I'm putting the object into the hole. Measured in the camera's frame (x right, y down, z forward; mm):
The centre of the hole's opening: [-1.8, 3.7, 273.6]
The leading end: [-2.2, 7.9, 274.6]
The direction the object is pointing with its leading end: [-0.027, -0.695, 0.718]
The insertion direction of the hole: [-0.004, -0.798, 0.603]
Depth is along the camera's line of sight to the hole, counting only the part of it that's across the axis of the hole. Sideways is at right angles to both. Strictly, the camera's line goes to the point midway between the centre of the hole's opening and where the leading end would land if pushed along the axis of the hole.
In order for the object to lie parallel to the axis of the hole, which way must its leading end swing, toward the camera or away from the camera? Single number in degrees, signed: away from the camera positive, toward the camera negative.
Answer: -9

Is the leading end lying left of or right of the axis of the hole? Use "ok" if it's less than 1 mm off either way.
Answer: ok

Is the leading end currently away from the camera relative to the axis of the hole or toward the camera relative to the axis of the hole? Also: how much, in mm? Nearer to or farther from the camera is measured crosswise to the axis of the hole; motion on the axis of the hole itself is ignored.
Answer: Away, 3 mm

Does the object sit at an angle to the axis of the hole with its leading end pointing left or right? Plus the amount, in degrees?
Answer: Left, 1 degree
